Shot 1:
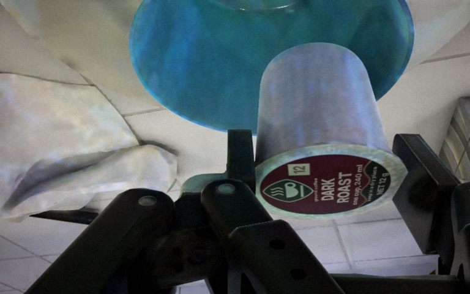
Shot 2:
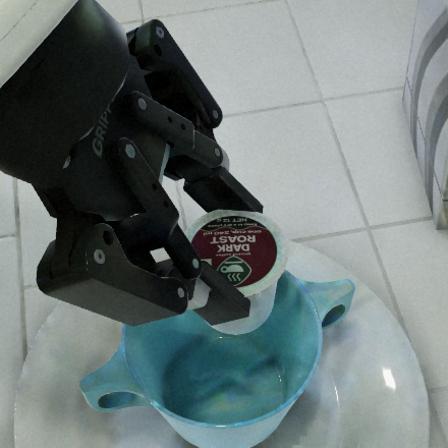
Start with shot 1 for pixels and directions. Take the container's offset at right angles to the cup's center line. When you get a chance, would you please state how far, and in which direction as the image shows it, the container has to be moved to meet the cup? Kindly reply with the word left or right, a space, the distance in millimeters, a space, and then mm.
left 15 mm
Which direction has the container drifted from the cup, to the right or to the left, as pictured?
It has drifted to the right.
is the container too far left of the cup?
no
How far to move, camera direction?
7 mm toward the camera.
